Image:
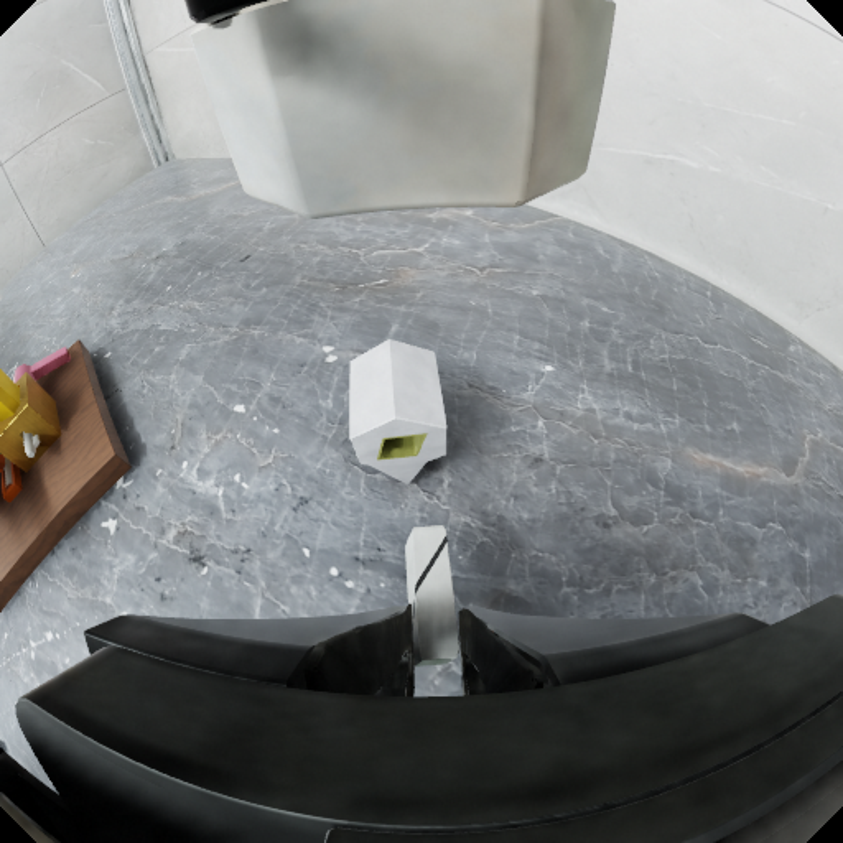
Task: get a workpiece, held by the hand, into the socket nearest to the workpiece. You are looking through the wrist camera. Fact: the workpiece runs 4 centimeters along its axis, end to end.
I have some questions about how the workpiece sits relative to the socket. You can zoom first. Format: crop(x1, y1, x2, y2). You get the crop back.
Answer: crop(300, 340, 660, 700)
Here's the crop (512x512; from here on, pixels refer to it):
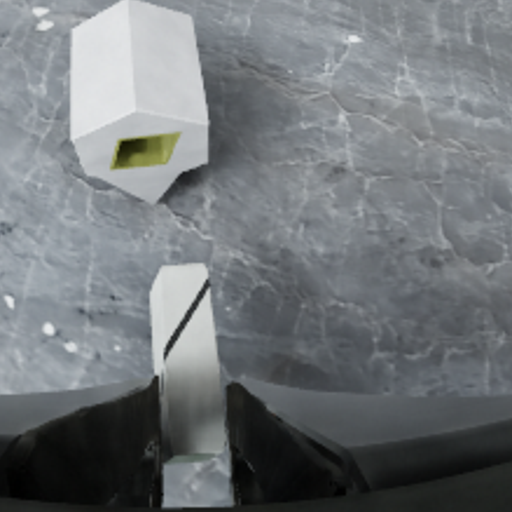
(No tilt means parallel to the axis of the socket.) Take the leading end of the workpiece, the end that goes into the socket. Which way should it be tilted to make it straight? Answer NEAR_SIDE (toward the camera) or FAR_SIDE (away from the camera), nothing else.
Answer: NEAR_SIDE
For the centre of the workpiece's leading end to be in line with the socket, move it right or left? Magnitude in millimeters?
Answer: left, 4.8 mm
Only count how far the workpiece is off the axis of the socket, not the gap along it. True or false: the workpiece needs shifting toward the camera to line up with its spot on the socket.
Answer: True
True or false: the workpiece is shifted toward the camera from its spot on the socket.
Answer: False
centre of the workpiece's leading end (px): (177, 274)
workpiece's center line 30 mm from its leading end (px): (188, 409)
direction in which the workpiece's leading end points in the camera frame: [-0.07, -0.69, 0.72]
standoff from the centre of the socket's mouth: 28.3 mm
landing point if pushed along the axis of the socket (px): (165, 158)
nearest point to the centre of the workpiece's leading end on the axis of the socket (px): (153, 271)
